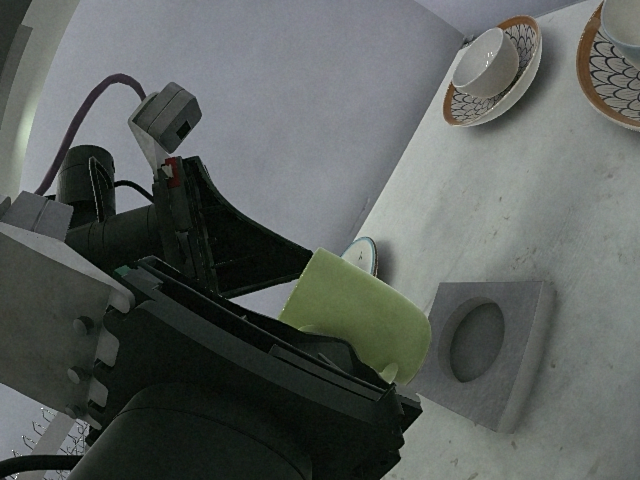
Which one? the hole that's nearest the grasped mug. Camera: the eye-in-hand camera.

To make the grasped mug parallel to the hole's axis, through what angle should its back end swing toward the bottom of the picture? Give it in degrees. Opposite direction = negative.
+5
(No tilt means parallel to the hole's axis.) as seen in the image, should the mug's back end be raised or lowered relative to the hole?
it should be lowered.
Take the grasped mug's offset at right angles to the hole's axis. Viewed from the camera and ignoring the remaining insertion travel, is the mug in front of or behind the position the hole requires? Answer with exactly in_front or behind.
behind
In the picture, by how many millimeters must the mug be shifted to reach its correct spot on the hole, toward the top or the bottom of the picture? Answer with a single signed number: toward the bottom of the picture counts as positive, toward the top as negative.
-29.4 mm
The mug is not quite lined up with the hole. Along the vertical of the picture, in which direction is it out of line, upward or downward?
Downward
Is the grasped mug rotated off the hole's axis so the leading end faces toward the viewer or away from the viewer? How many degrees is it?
Toward, 15°
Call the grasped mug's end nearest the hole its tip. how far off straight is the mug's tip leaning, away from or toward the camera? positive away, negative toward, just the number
-15°
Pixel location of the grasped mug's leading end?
[411, 357]
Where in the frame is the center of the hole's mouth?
[468, 338]
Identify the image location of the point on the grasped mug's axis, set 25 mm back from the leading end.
[383, 343]
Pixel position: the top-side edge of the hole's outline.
[483, 296]
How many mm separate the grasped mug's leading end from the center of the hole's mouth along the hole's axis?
42.1 mm
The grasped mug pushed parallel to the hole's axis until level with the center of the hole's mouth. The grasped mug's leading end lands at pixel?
[448, 369]
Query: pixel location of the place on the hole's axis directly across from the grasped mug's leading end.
[432, 323]
